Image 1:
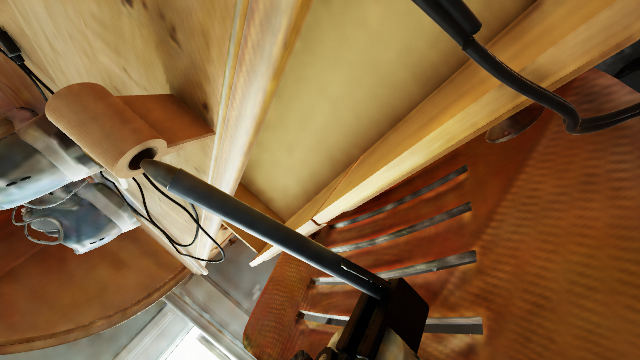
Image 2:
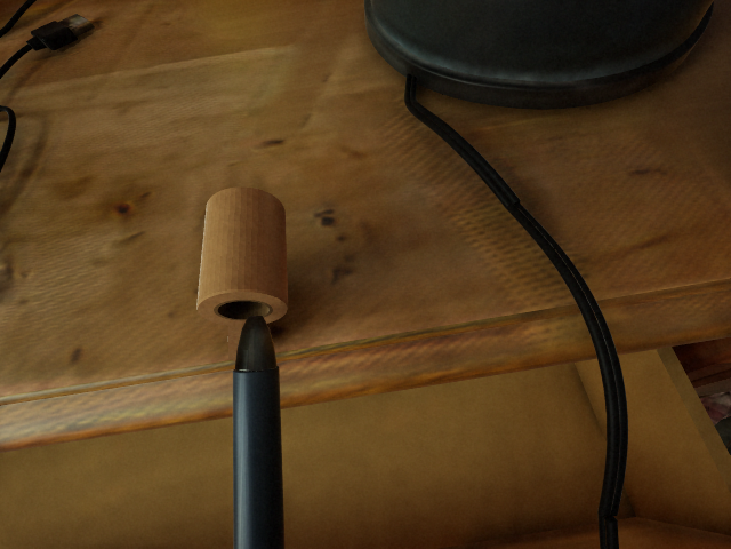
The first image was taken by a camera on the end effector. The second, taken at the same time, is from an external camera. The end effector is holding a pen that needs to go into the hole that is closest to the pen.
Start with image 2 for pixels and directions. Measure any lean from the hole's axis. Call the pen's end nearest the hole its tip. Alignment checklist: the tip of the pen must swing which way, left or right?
right

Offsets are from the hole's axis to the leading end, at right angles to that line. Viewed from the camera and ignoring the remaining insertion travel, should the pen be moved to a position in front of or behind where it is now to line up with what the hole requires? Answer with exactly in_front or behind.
behind

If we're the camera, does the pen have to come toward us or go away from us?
away from us

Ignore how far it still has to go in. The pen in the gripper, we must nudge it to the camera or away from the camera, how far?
Away from the camera, 3.1 mm.

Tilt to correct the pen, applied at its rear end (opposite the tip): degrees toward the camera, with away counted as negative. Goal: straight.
15°

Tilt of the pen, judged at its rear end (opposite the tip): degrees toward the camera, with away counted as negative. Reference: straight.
-15°

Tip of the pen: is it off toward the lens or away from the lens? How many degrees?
Toward the lens, 15°

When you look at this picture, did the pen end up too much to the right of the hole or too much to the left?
right

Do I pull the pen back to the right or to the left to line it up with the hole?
left
